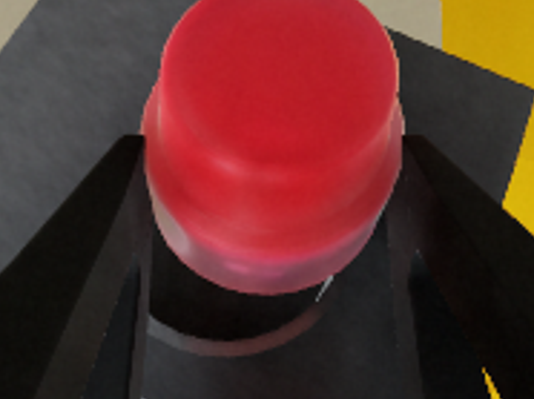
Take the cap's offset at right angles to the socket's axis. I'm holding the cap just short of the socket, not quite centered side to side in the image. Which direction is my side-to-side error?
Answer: Rightward.
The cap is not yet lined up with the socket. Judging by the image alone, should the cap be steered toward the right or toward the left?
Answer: Toward the left
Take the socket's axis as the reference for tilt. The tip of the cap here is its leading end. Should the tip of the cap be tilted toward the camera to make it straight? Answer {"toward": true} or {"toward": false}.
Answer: {"toward": false}
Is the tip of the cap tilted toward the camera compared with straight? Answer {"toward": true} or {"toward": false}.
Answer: {"toward": true}
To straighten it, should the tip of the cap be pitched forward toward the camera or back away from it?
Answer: The tip should be pitched back away from the camera.
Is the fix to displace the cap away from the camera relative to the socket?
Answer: No
